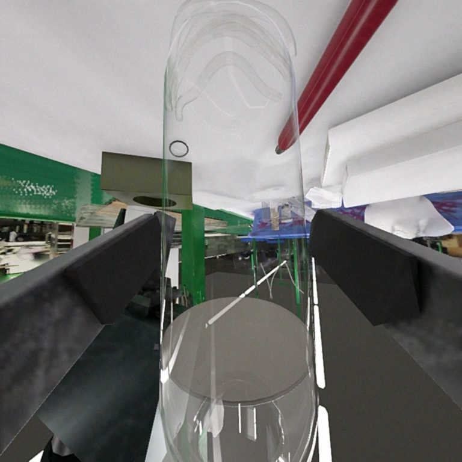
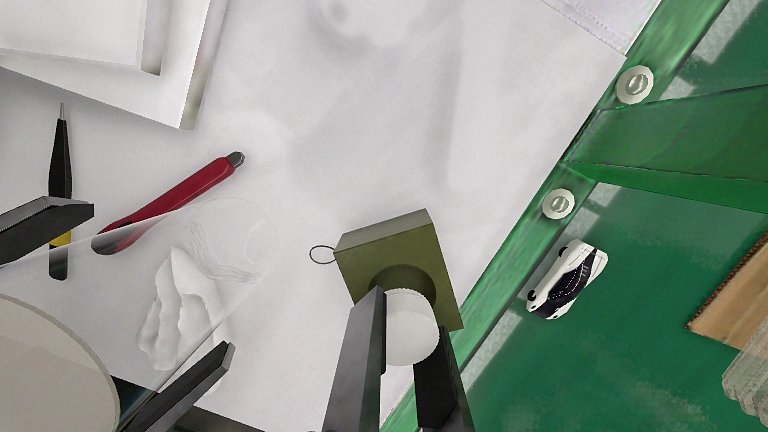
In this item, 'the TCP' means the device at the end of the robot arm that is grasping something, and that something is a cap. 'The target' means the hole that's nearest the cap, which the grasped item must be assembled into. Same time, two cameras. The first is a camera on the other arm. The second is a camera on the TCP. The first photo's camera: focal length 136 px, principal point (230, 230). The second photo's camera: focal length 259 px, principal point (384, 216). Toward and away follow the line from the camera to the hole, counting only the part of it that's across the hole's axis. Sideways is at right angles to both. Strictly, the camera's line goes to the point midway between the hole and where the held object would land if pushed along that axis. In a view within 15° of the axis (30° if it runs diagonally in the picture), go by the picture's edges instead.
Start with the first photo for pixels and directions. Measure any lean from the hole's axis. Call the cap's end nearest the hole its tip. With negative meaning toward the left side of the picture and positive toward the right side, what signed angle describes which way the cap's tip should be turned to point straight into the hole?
-7°
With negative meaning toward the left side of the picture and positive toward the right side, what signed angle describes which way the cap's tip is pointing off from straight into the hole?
+7°
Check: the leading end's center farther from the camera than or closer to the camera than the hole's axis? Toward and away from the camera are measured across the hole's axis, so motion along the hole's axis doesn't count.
closer
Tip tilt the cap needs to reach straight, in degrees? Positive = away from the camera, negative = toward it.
+5°
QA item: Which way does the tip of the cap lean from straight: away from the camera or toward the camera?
The tip leans 5° toward the camera.
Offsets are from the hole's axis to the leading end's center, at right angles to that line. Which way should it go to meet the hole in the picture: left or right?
Right
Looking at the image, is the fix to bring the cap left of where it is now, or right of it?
The fix is to bring it right.
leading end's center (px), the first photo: (149, 210)
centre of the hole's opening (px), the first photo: (156, 202)
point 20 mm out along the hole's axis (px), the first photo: (155, 220)
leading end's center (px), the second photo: (398, 315)
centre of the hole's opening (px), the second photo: (401, 295)
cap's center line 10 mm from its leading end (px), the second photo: (401, 328)
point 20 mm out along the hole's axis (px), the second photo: (403, 316)
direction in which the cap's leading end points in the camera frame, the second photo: [-0.07, -0.38, 0.92]
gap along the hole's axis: 10.3 mm
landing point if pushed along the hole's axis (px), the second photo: (398, 304)
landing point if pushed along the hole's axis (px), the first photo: (149, 201)
